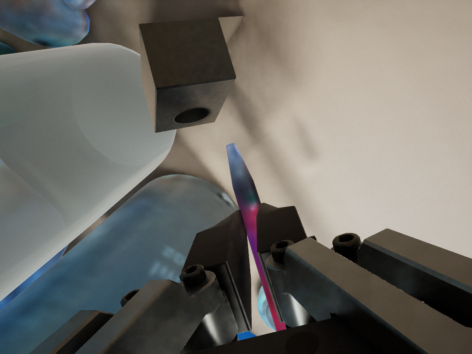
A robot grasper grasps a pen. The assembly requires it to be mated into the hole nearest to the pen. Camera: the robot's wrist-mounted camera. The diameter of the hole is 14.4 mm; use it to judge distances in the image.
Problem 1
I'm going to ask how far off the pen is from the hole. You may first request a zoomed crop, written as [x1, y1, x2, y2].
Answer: [160, 70, 330, 240]
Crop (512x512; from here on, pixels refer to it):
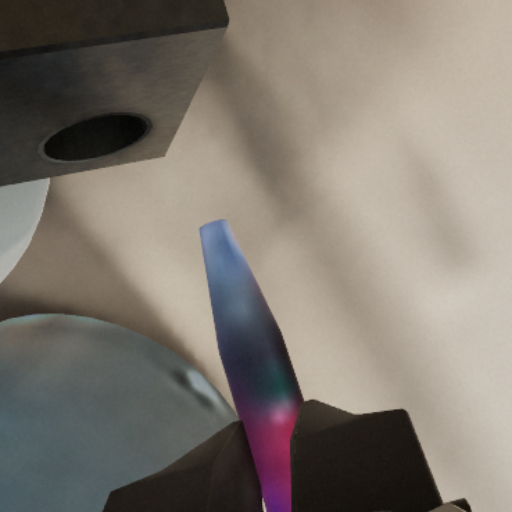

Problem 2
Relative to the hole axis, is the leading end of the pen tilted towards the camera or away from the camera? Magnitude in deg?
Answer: Away, 3.1°

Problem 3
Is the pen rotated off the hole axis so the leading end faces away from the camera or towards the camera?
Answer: Away

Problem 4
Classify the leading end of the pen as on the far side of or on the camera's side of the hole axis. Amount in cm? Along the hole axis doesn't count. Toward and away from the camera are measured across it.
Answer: Far side, 1.16 cm

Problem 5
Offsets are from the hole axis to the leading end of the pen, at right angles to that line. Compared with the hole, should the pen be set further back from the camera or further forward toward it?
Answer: Further forward
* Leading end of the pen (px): (213, 225)
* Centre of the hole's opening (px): (95, 138)
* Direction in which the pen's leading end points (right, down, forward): [-0.29, -0.93, 0.20]
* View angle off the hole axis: 69.1°
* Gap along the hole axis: 1.32 cm
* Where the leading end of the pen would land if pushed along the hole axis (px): (188, 142)
